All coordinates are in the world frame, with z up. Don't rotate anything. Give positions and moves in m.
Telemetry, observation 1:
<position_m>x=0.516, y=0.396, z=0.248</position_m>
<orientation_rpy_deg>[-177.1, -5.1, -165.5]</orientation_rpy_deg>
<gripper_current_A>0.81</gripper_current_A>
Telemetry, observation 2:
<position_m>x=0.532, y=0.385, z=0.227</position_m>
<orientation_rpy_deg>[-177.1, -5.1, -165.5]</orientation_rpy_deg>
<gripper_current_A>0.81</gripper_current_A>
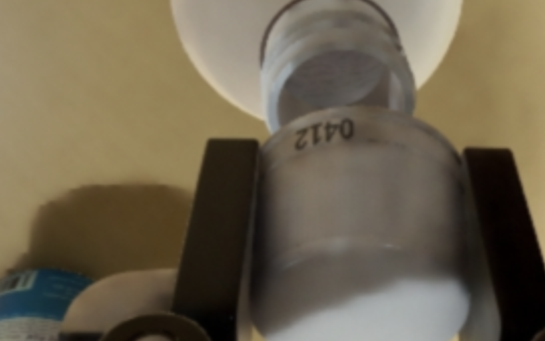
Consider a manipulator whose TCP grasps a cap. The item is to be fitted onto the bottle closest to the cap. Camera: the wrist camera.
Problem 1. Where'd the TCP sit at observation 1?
x=0.516, y=0.396, z=0.248
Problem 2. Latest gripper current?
0.81 A
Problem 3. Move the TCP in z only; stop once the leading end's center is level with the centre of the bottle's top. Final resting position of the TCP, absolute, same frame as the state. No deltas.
x=0.532, y=0.385, z=0.206
